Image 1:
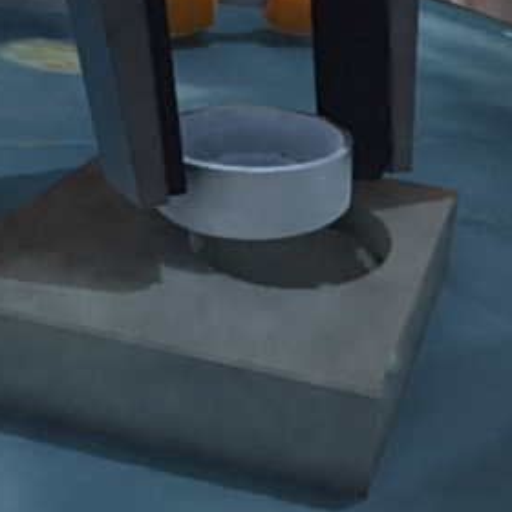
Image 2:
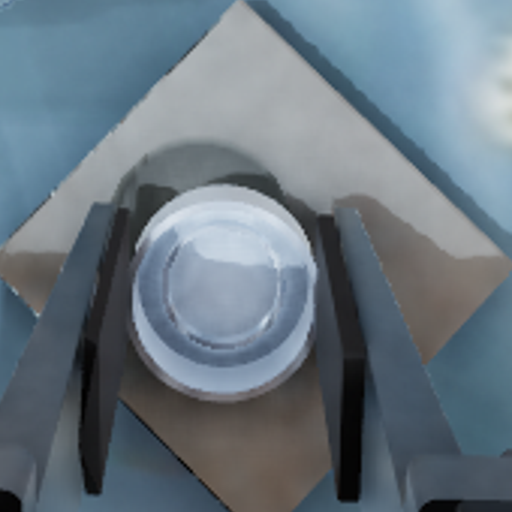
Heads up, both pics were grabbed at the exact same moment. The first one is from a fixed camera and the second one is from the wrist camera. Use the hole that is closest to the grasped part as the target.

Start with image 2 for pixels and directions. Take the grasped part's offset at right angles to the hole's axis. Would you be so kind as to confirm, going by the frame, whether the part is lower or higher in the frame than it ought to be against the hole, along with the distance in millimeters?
Lower, 6.7 mm
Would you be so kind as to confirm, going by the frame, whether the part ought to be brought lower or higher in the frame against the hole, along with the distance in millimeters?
Higher, 6.7 mm
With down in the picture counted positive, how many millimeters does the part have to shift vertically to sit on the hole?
-6.7 mm
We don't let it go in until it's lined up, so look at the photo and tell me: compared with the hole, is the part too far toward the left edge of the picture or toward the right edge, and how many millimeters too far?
Toward the right edge, 4.7 mm
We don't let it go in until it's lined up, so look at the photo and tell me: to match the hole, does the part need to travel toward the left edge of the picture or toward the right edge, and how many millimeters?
Toward the left edge, 4.7 mm
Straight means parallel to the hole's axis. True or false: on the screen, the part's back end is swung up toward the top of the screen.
False
